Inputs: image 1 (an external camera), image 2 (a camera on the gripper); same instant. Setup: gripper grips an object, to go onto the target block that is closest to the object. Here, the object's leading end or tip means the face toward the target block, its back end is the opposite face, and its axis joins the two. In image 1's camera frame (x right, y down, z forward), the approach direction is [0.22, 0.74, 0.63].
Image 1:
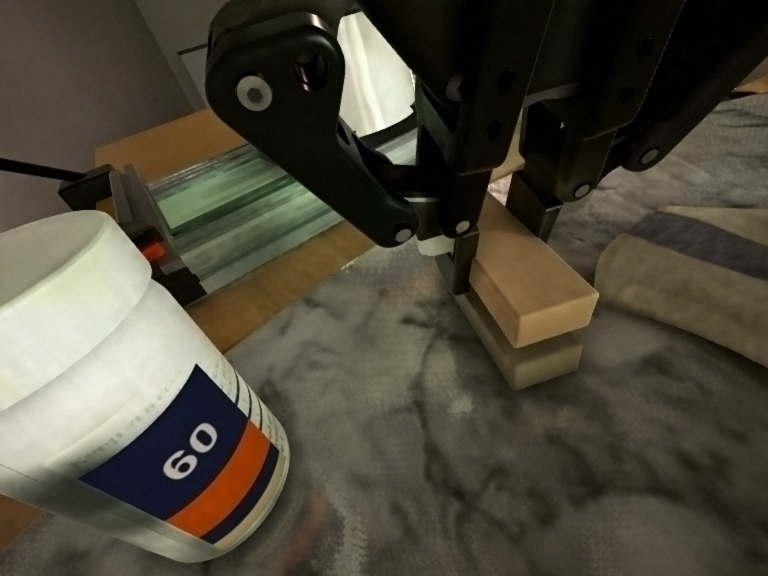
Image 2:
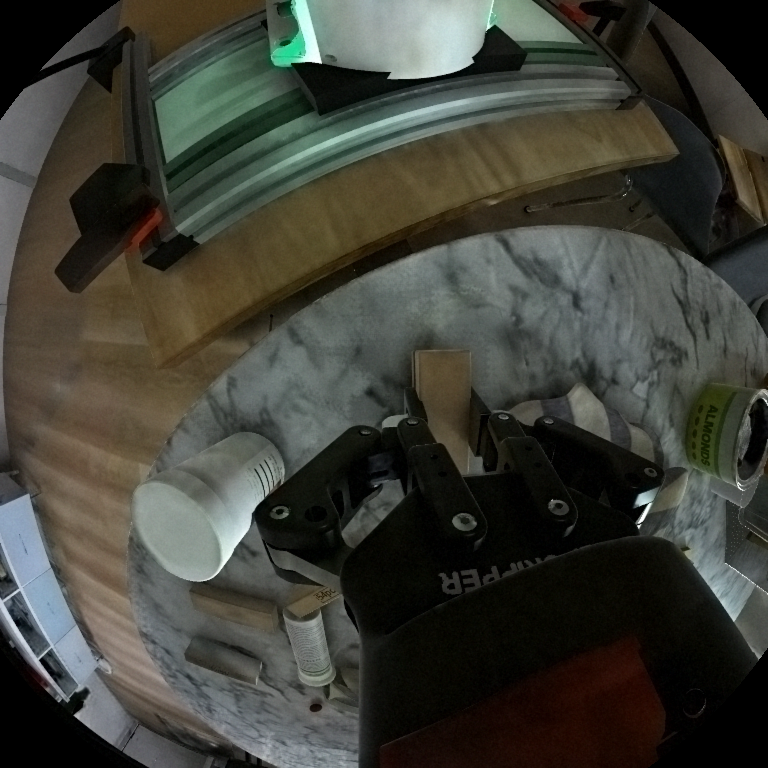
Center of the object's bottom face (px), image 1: (494,266)
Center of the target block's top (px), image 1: (495,288)
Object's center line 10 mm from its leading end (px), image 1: (495,245)
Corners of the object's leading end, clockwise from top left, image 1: (430,226), (480,211), (589,326), (514,350)
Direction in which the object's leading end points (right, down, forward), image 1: [0.17, 0.71, 0.68]
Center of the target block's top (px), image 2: (437,417)
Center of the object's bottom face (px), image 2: (439,422)
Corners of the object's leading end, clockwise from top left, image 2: (414,350), (463,349), (460,485), (416,489)
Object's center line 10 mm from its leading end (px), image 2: (443,428)
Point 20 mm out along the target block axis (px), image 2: (443,425)
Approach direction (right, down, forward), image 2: [0.01, -0.09, 1.00]
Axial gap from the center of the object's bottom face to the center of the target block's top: 12.2 mm
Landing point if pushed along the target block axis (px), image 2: (436,418)
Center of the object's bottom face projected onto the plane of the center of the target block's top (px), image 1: (494,289)
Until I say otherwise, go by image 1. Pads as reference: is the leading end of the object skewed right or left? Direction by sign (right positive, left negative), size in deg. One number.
-0.2
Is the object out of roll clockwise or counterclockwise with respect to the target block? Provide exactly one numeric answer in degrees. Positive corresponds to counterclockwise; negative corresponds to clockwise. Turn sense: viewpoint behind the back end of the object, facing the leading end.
0.3
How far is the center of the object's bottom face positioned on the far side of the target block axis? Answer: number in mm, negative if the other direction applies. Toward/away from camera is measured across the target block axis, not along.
-0.5
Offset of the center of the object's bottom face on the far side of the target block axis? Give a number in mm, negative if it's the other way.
-0.5
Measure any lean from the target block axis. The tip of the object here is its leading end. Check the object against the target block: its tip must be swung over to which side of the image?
Right
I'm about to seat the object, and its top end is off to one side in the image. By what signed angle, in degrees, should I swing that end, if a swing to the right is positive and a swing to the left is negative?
-3.2°
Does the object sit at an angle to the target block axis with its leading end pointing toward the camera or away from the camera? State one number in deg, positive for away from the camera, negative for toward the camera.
2.2
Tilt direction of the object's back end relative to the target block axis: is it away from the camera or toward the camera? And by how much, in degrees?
Toward, 2.2°
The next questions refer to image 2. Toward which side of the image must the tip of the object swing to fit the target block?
Right
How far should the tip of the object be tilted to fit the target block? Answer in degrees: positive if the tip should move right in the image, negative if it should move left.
+2.0°
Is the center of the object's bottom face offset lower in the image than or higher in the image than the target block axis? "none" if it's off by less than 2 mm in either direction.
none
